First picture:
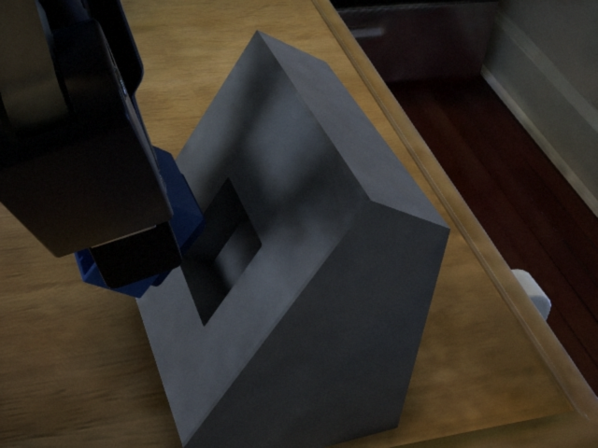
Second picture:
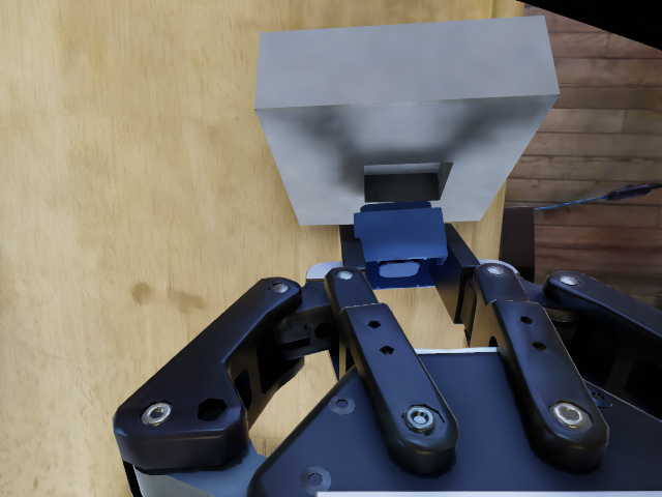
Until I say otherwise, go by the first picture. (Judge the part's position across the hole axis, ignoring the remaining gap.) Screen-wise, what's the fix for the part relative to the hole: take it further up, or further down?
Take it further down on the screen.
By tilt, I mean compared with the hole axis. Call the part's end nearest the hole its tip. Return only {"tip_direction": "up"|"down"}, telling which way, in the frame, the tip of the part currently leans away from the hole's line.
{"tip_direction": "down"}
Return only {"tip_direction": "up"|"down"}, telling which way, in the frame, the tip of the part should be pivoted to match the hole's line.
{"tip_direction": "up"}
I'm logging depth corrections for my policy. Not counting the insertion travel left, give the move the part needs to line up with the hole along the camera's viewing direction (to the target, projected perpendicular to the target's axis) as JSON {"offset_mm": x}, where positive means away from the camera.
{"offset_mm": -4}
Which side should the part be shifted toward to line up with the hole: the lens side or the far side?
the lens side
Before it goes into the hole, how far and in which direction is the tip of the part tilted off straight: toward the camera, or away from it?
5° away from the camera
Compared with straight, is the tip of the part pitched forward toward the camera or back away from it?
The tip is pitched back away from the camera.
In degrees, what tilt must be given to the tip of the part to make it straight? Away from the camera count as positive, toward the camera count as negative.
-5°
